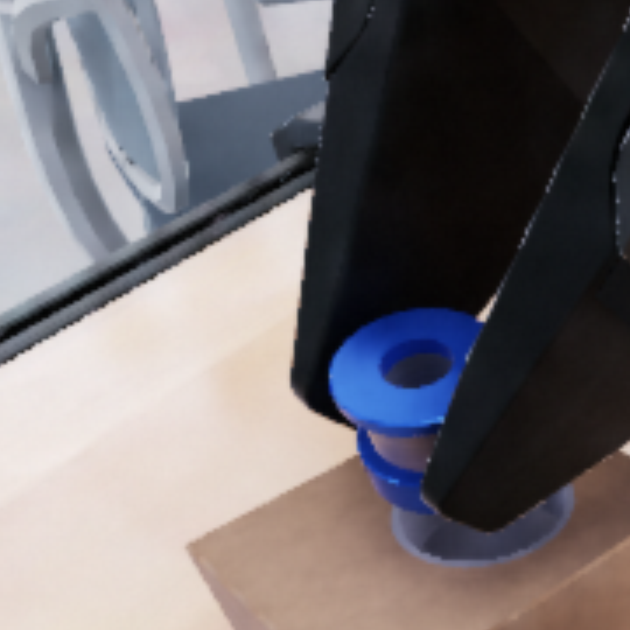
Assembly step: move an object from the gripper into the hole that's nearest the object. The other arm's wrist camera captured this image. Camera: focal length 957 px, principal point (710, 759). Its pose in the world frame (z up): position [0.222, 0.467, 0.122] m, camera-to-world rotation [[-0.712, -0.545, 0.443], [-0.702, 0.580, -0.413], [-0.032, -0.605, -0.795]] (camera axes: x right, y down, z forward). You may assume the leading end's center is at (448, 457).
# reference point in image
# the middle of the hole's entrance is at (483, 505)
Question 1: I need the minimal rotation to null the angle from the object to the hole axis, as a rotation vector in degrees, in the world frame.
[5, 6, 0]

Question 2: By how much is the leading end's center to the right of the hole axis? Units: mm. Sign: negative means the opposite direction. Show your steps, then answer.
Leading end at (448, 457), hole at (483, 505)
Gap along the axis ≈ 8.2 mm
Pushed straight in, it lands at (463, 509)
Its miss has a component of 19.7 px to the left
Scale that way ≈ 7.6 px/mm
Offset = 19.7 / 7.6 = 2.6 mm
Answer: -2.6

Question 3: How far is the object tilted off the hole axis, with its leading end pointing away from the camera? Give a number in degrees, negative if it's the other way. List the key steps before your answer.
Leading end at (448, 457)
10 mm back along its center line: (426, 392)
If it were straight, that would be at (427, 384)
The difference has a component of 6.3 px nearer to the camera
At about 4.6 px/mm, that's 6.3 / 4.6 = 1.4 mm
Its rear end leans asin(1.4 / 10) = 8° that way, so its leading end points further from the camera
Answer: 8

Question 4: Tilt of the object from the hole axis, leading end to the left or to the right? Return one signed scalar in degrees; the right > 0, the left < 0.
2
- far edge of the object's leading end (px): (434, 405)
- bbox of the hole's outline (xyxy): [399, 455, 566, 561]
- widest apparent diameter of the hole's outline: 169 px
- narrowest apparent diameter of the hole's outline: 103 px
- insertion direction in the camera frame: [0.03, 0.61, 0.80]
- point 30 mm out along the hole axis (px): (422, 280)
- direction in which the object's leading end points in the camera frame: [0.02, 0.49, 0.87]
